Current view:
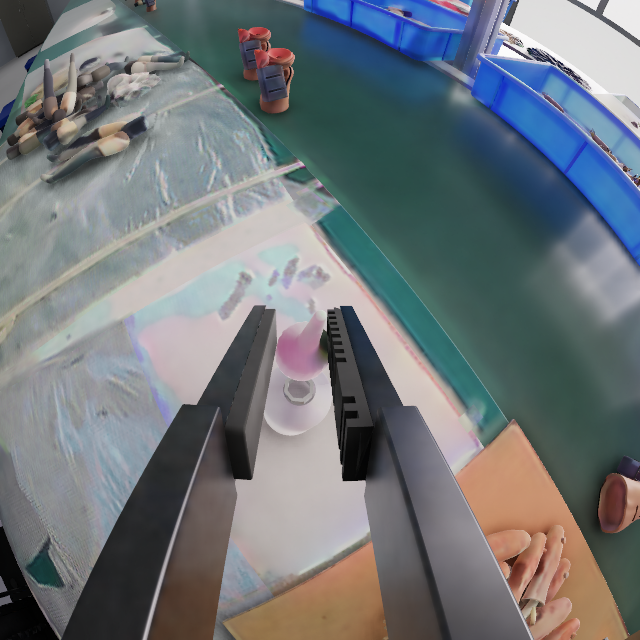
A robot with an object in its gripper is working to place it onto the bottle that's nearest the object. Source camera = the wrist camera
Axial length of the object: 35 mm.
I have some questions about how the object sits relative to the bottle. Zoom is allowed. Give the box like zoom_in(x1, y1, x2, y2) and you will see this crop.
zoom_in(230, 280, 380, 430)
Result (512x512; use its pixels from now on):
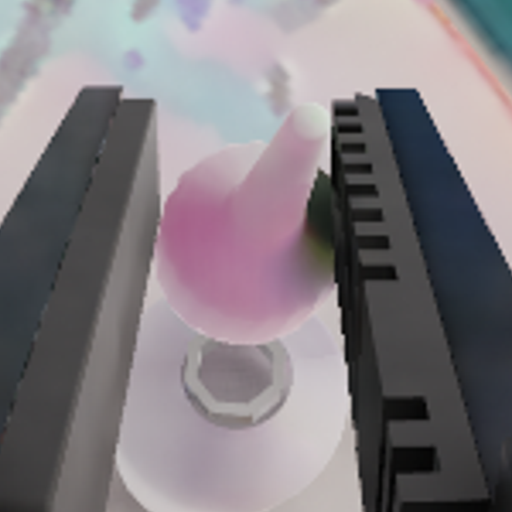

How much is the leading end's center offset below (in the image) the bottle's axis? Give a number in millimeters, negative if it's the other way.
-2.6

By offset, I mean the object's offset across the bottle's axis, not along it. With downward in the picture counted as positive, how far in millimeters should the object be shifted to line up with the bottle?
+2.6 mm
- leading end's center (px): (241, 259)

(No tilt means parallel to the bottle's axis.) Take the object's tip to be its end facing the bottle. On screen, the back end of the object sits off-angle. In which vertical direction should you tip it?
Up

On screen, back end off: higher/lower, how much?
Lower, 2.4°
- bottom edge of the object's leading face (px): (239, 347)

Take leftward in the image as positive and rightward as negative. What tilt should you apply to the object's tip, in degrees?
-6.5°

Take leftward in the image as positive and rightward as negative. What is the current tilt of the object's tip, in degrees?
6.5°
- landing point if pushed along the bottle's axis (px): (241, 345)
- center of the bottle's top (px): (235, 366)
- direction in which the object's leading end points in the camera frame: [-0.17, 0.36, 0.92]

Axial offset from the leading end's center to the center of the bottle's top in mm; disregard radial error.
Unclear from nearly end-on: about 30 to 44 mm. A look from the side would settle it.
